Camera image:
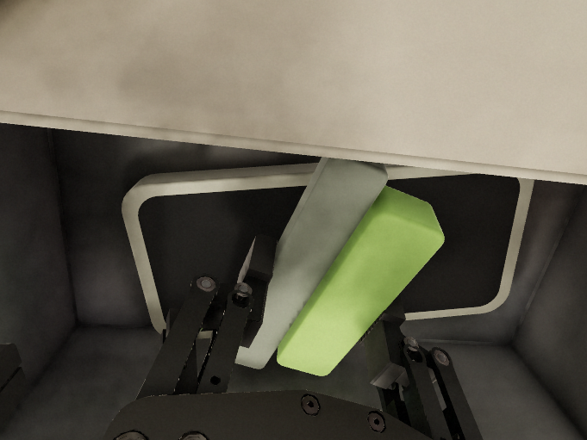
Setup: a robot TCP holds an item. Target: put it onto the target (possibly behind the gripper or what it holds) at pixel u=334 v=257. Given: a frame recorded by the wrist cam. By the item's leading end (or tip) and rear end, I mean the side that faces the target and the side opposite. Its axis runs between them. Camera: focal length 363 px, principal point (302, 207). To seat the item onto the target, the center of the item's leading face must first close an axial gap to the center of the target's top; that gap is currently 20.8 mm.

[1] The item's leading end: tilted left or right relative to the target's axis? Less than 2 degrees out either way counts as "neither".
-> Right

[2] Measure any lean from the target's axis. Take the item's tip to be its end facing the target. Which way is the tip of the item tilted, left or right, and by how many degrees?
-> Right, 9.3 degrees

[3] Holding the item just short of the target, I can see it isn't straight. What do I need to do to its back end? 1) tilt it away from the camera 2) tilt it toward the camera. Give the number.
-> 2

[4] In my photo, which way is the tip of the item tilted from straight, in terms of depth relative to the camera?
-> Toward the camera

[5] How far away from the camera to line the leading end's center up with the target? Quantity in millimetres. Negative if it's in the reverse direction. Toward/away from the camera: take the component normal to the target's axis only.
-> 7

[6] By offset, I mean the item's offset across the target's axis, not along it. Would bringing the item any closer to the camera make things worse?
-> Yes

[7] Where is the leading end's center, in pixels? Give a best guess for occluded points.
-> (319, 276)

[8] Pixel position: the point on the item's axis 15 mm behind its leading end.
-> (319, 310)

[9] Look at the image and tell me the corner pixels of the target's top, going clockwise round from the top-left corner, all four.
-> (112, 185), (542, 156), (507, 313), (156, 344)

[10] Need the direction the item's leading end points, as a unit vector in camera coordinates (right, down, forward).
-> [0.04, -0.58, 0.81]

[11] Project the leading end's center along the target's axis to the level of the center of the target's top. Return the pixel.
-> (313, 247)

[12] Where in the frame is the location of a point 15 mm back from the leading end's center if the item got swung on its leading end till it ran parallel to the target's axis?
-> (325, 303)

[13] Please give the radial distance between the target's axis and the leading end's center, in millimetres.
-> 10 mm
